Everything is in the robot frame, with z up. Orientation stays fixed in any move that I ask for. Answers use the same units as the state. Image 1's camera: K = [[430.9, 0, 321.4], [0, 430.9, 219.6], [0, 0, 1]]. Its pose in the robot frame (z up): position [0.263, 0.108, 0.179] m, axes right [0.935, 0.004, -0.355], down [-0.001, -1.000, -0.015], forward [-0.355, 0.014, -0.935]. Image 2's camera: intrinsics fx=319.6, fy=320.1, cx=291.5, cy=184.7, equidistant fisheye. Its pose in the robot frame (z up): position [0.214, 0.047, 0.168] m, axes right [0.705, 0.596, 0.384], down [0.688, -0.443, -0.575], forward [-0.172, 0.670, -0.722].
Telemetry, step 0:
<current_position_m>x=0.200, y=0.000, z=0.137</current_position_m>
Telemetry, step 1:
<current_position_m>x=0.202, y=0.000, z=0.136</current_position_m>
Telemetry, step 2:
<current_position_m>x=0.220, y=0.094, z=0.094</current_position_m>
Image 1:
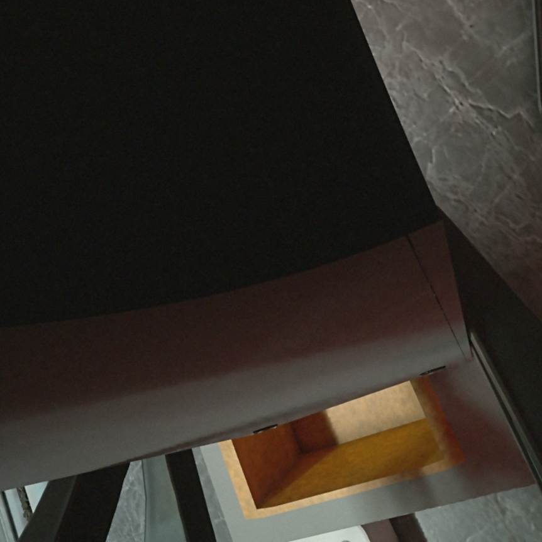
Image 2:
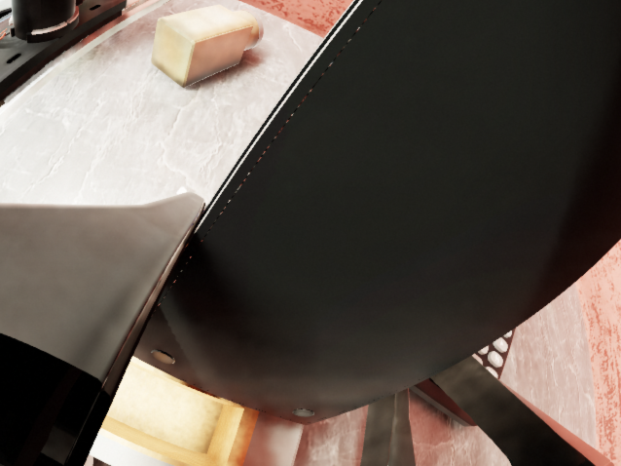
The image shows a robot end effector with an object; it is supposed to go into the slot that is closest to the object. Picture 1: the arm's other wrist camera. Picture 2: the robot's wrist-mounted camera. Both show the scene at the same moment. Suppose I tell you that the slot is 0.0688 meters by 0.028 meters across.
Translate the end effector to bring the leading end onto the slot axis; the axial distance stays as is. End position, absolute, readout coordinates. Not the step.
x=0.211, y=0.061, z=0.094
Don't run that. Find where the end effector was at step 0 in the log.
x=0.200, y=0.000, z=0.137
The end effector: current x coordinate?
0.220
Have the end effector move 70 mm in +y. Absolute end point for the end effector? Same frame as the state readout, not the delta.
x=0.220, y=0.164, z=0.094
